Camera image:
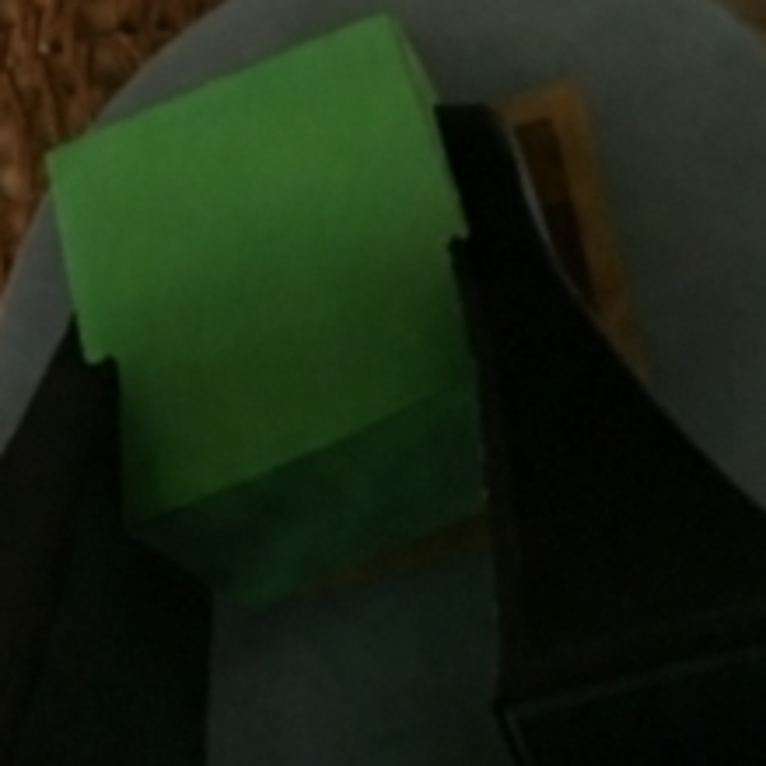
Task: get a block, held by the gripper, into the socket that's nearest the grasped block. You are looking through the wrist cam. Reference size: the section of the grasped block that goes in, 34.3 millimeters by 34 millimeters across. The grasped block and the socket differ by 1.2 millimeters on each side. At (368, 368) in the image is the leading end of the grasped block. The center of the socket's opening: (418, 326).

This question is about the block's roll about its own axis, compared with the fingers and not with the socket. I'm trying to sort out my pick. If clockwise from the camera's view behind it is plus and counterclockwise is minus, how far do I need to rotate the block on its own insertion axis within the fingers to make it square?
8.2°
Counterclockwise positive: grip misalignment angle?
+8.2°
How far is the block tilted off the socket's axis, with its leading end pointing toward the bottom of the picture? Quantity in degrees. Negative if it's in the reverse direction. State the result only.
-1.8
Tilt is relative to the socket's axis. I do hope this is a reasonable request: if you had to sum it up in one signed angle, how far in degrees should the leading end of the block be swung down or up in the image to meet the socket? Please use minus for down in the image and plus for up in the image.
-1.8°
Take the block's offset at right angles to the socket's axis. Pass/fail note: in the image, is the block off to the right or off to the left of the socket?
Off to the left
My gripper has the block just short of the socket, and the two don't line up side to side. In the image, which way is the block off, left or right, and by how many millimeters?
Left, 4.7 mm
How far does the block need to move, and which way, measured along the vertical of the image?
4.1 mm toward the top
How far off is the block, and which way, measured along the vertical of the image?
4.1 mm toward the bottom
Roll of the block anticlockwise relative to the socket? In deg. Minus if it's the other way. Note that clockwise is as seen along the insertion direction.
+8.1
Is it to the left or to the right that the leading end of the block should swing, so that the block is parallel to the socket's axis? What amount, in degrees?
0.7° right
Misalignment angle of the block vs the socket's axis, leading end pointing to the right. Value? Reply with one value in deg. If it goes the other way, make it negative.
-0.7
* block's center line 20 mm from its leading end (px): (311, 302)
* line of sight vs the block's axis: 22.6°
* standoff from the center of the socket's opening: 1.0 mm
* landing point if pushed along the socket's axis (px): (371, 371)
